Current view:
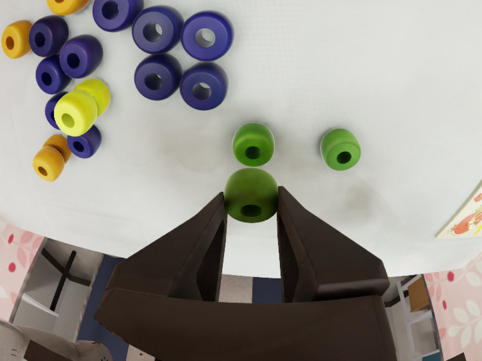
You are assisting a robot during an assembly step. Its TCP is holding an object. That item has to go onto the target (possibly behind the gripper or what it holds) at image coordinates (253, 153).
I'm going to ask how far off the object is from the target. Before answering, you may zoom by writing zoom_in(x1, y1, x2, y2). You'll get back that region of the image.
zoom_in(190, 100, 350, 260)
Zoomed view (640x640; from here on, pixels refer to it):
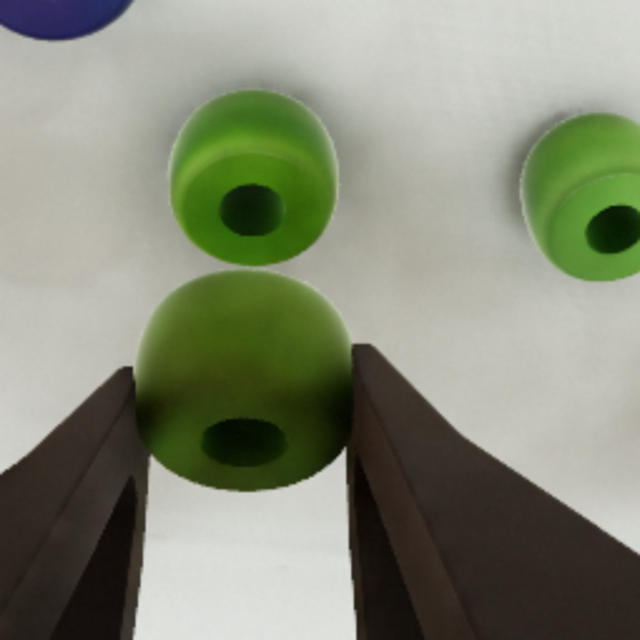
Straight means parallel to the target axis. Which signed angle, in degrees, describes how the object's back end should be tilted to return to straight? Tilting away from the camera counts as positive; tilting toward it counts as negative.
-5°
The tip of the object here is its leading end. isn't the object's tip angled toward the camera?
yes
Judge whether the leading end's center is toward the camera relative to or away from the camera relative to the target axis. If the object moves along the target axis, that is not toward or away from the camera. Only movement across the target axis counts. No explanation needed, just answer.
Toward
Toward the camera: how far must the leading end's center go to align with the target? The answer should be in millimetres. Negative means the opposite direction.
-4
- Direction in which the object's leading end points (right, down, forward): [0.04, -0.75, 0.66]
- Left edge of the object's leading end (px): (149, 326)
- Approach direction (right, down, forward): [0.05, -0.69, 0.72]
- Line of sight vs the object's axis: 49 degrees
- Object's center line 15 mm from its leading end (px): (244, 420)
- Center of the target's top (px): (252, 211)
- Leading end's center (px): (246, 328)
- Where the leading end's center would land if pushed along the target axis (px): (250, 189)
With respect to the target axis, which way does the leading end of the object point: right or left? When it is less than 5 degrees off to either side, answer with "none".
none
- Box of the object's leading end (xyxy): [149, 260, 342, 386]
